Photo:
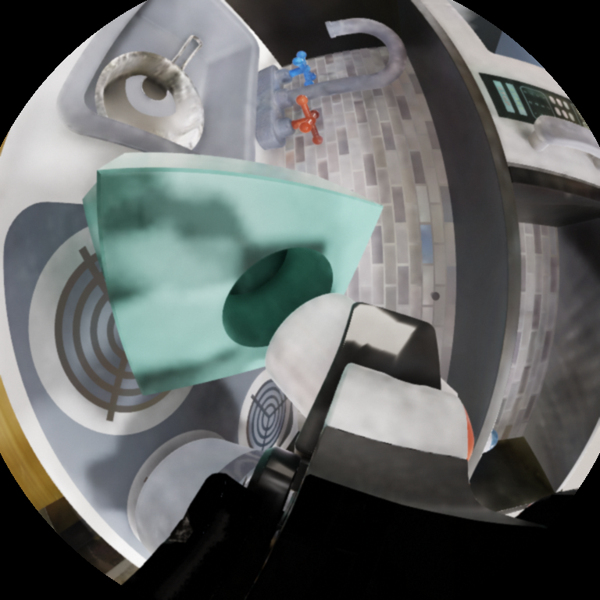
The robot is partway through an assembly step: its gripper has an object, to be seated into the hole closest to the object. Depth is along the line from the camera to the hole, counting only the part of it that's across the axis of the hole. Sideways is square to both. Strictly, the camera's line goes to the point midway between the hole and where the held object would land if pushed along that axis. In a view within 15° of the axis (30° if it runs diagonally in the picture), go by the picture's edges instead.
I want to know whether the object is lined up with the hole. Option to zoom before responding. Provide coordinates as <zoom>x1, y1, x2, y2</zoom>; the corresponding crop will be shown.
<zoom>140, 190, 390, 440</zoom>
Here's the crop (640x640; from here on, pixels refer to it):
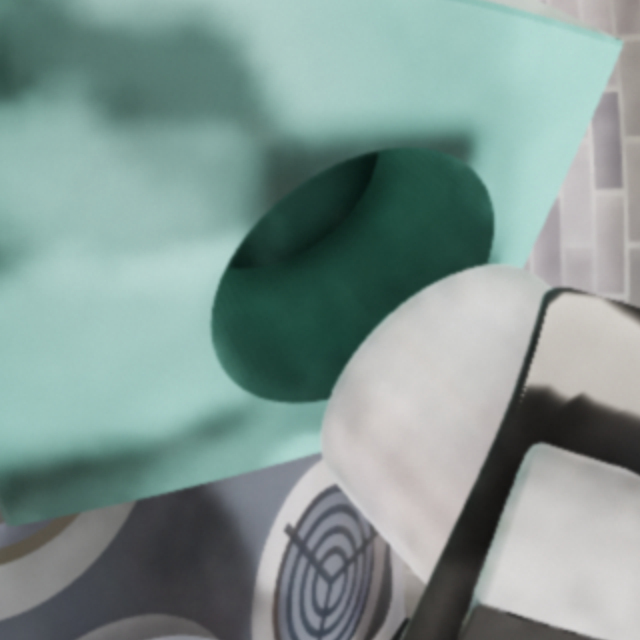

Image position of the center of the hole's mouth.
[365, 292]

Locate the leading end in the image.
[436, 379]

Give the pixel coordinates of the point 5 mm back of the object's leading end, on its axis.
[461, 403]

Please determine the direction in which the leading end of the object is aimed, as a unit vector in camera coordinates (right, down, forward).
[-0.58, -0.52, 0.63]

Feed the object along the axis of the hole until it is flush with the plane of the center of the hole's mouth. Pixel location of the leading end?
[398, 330]

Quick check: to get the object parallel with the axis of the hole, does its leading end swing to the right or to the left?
right

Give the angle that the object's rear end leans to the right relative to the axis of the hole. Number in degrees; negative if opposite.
+6

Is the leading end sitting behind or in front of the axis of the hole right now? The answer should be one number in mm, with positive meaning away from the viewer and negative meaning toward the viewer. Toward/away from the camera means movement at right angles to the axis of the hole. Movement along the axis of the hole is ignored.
+11

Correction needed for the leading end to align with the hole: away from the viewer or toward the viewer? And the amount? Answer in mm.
toward, 11 mm

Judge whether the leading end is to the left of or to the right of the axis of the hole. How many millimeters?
0 mm

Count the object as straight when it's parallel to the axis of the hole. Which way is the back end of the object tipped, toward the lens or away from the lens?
Toward the lens

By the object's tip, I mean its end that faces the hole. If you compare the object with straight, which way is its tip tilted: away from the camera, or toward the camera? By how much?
Away from the camera, 3 degrees

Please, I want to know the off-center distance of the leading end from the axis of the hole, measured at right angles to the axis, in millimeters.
11 mm
